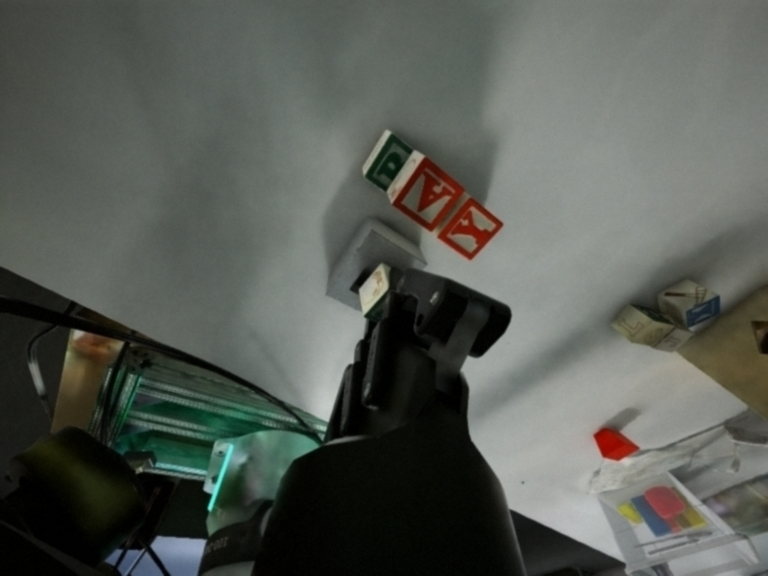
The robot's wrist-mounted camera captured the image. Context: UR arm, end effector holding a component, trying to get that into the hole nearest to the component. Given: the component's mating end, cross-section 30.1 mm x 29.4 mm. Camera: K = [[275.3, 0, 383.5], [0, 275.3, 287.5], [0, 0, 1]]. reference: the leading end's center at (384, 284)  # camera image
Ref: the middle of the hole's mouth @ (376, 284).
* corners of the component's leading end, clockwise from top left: (381, 261), (411, 278), (387, 303), (358, 289)
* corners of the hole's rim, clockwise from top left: (370, 259), (405, 278), (382, 306), (348, 289)
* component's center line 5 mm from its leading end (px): (386, 288)
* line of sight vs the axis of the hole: 32.3°
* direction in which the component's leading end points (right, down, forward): [-0.19, -0.61, 0.77]
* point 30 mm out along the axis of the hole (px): (380, 307)
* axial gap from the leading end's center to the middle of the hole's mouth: 2.8 mm
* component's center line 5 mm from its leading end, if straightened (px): (385, 287)
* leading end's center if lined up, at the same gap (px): (377, 286)
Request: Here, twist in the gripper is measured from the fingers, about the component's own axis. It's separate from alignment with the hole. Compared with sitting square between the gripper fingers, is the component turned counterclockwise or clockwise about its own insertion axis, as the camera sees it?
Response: Clockwise
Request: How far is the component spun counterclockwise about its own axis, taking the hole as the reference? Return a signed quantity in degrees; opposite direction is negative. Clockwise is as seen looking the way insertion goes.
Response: -2.5
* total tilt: 7.9°
